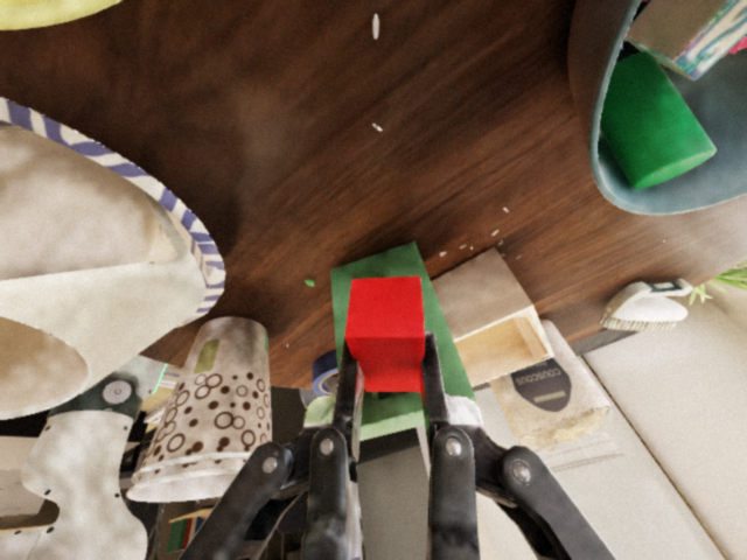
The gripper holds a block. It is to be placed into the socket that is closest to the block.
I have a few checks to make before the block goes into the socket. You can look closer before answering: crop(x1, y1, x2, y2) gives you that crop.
crop(310, 250, 500, 440)
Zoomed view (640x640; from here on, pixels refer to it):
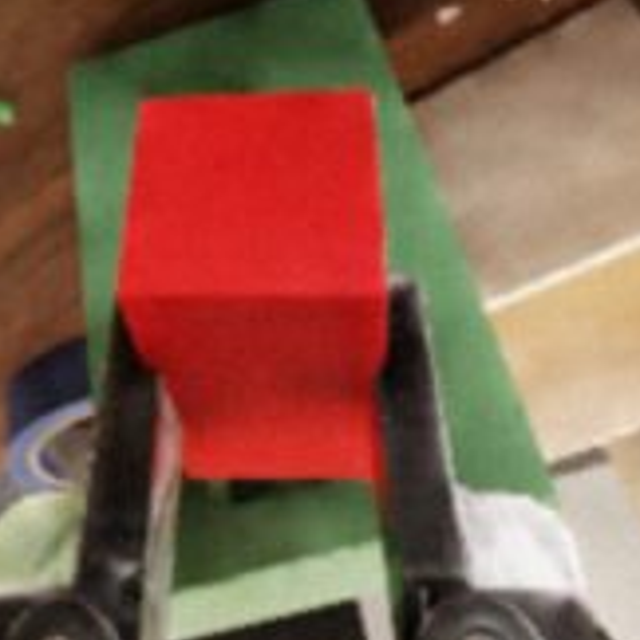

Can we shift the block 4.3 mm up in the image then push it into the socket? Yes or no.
No. Tilt the block's rear end 11° left, pivoting on its leading end. Roll it 12° counterclockwise, as seen from its rear end. Then make that move, and guide it straight in.

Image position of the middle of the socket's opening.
[290, 386]

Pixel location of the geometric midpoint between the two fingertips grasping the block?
[269, 310]

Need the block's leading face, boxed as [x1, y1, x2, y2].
[187, 310, 378, 481]

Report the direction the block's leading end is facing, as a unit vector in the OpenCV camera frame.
[0.11, 0.64, 0.76]

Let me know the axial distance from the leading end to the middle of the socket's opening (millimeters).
9.4 mm

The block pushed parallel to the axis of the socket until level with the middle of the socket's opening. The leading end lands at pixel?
[294, 410]
